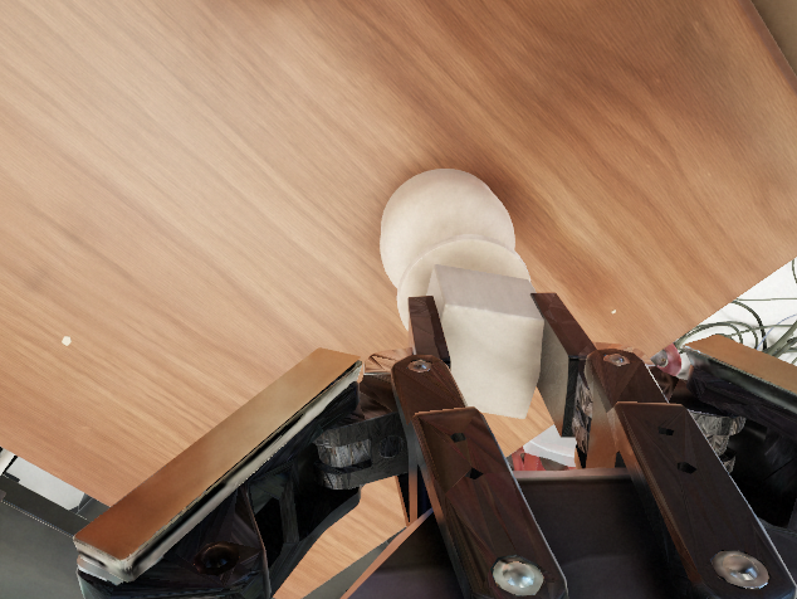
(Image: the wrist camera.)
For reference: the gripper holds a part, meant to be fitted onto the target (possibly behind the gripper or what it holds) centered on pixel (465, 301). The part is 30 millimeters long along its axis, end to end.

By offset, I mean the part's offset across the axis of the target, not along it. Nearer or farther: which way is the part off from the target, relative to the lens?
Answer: Farther
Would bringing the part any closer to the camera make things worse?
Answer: No
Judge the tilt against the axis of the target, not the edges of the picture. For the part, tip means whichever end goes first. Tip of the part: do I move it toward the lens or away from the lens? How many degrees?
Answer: Toward the lens, 8°
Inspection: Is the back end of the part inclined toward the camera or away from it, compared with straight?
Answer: The back end is inclined 8° toward the camera.
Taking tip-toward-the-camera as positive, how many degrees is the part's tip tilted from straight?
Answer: -8 degrees
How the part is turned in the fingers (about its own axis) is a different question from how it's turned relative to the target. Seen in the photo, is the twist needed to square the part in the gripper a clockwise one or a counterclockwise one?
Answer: It's a counterclockwise twist.
